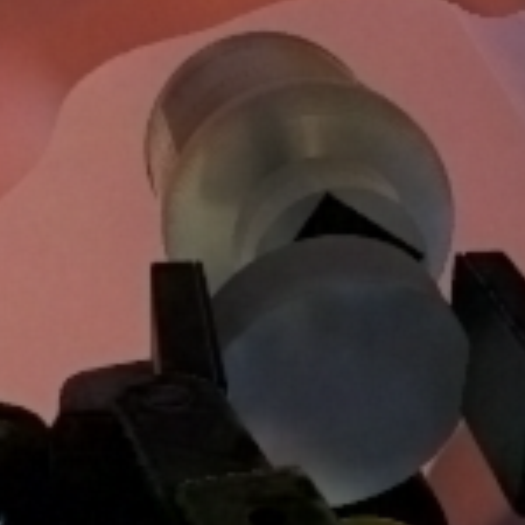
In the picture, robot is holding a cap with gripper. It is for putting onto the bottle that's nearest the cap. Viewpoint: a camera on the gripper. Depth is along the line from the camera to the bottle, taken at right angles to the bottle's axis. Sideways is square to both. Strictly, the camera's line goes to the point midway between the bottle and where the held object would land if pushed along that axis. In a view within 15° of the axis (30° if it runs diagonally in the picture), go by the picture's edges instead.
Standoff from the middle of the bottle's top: 27 mm
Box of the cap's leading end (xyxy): [186, 235, 446, 456]
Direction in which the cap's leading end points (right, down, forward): [-0.07, -0.40, 0.91]
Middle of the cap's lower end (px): (319, 352)
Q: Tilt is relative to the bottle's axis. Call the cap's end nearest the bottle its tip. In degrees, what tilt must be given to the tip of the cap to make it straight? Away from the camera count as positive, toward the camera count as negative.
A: +11.1°
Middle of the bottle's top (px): (340, 275)
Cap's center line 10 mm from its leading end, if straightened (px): (333, 382)
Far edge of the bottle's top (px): (379, 348)
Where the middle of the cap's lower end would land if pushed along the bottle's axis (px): (288, 286)
